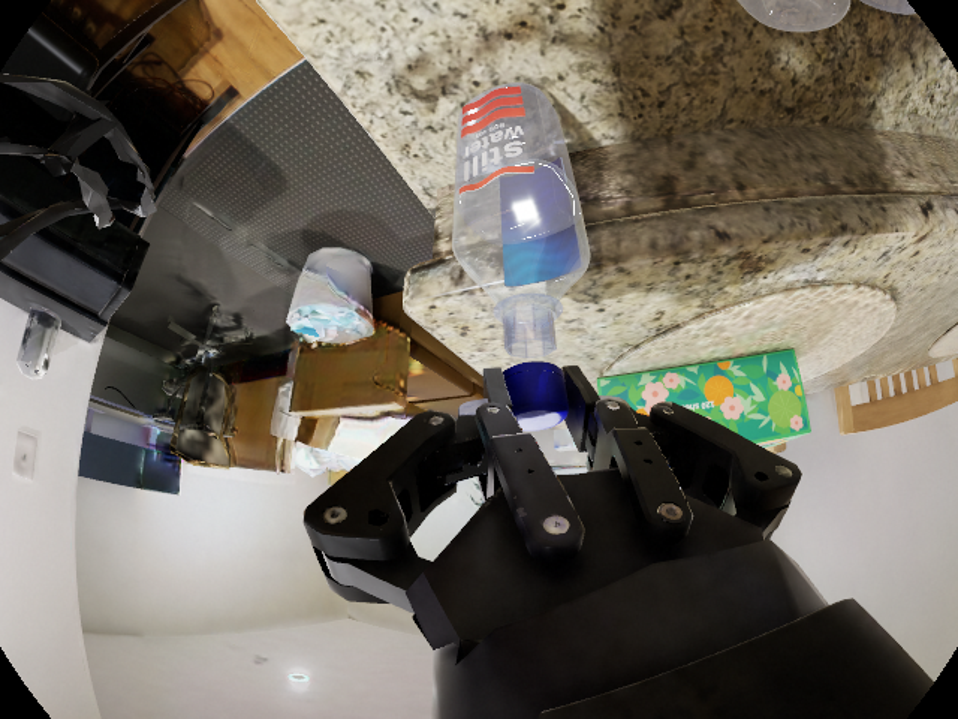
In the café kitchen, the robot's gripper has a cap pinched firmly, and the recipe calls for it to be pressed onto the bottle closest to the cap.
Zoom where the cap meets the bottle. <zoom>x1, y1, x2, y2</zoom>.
<zoom>450, 320, 600, 470</zoom>
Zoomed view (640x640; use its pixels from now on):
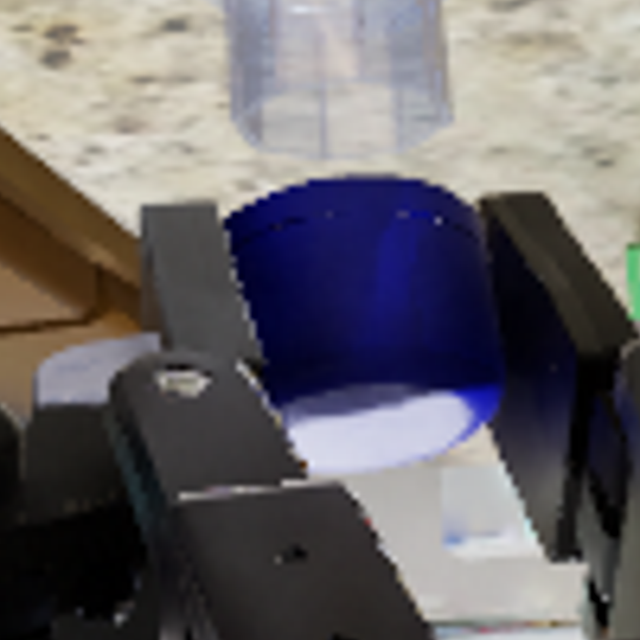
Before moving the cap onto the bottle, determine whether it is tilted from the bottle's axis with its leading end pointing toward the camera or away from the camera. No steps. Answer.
Away
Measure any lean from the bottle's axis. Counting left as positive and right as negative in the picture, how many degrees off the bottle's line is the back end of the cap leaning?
-3°
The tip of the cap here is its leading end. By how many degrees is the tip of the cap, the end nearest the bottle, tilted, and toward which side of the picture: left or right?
3° to the left
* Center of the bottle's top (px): [343, 122]
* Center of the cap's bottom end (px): [343, 246]
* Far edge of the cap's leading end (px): [348, 307]
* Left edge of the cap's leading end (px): [203, 260]
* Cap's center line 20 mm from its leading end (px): [362, 424]
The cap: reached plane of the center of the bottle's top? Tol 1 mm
No
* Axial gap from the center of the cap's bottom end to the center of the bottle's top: 12.7 mm
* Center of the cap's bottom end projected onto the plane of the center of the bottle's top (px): [337, 132]
